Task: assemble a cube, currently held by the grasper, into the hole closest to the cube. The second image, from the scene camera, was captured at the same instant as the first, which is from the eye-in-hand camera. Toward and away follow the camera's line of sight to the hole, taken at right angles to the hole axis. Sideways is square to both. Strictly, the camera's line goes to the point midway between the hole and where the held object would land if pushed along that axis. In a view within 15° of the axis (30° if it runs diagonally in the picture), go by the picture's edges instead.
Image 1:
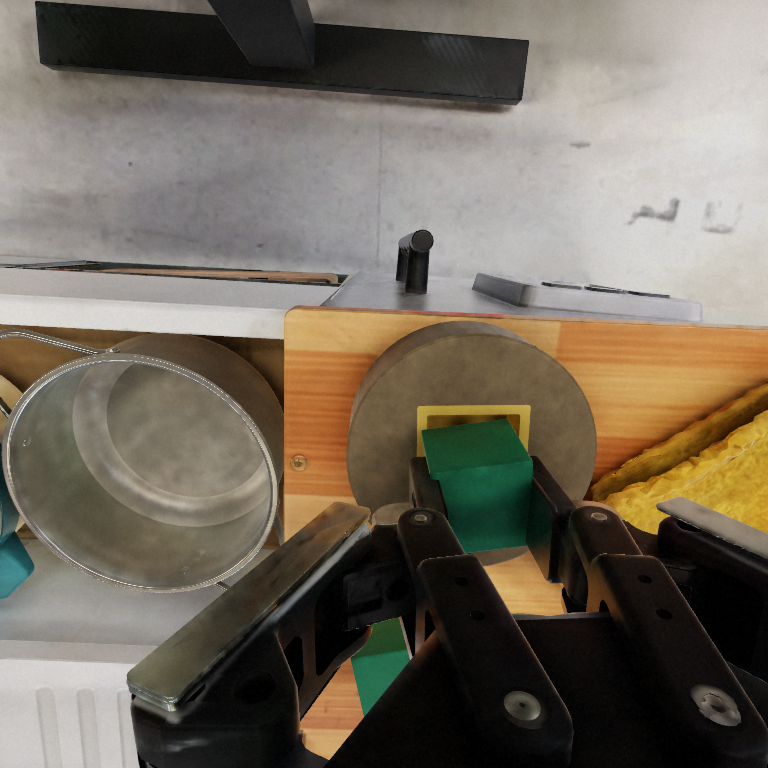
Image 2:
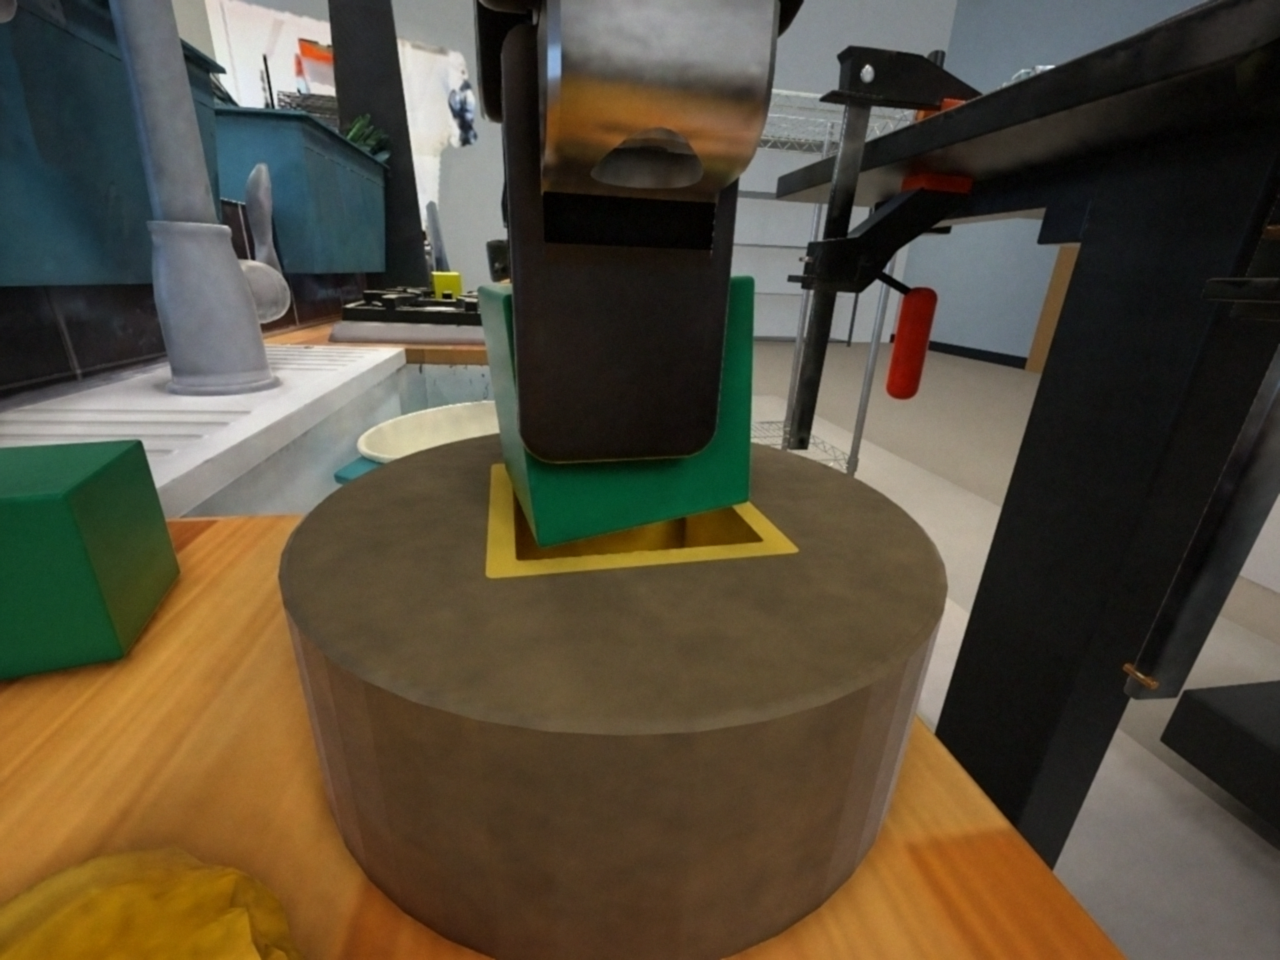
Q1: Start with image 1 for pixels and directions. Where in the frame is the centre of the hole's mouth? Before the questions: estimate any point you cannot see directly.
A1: (472, 458)
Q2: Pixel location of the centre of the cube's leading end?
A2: (467, 461)
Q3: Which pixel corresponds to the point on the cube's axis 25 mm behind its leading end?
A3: (482, 502)
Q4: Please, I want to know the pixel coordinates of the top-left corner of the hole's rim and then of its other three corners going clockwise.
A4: (427, 415), (520, 414), (515, 499), (425, 500)
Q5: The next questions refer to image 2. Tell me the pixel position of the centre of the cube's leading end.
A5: (616, 486)
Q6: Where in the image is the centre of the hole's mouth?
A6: (621, 501)
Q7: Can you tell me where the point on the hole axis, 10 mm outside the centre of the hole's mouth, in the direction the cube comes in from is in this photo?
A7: (623, 436)
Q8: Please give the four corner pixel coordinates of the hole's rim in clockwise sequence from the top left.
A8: (511, 469), (689, 462), (765, 541), (515, 561)
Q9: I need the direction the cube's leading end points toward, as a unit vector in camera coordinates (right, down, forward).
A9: [0.05, 0.92, 0.38]
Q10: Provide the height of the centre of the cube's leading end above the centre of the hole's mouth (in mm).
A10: 1.7 mm
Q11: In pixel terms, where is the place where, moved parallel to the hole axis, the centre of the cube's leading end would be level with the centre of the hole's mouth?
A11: (615, 496)
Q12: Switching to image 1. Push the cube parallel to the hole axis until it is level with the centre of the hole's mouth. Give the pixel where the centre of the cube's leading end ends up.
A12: (466, 459)
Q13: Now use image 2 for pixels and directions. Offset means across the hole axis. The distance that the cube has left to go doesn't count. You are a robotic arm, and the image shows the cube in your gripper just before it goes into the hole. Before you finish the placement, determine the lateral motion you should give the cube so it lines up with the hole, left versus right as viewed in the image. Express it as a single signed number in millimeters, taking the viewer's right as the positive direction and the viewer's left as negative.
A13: +0.9 mm
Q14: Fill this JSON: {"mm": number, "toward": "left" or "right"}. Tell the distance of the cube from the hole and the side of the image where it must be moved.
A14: {"mm": 0.9, "toward": "right"}
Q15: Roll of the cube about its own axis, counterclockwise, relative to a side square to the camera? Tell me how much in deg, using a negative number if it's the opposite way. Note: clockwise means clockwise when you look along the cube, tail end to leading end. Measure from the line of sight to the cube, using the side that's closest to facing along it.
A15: 16.6
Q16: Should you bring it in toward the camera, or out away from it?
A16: In toward the camera
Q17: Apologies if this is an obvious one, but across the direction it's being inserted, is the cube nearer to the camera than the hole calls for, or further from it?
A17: further
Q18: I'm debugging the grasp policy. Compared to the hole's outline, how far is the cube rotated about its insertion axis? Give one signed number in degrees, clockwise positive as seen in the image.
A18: -7.4°
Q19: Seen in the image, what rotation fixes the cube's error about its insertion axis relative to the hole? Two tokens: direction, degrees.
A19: clockwise 7.4
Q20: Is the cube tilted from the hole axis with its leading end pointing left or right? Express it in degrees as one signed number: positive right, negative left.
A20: 5.4
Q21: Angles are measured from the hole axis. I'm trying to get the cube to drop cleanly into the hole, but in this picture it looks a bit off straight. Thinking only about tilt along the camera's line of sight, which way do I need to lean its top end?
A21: Away from the camera
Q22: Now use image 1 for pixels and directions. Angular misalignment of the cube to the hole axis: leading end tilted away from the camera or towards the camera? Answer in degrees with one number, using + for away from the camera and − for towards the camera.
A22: -5.2
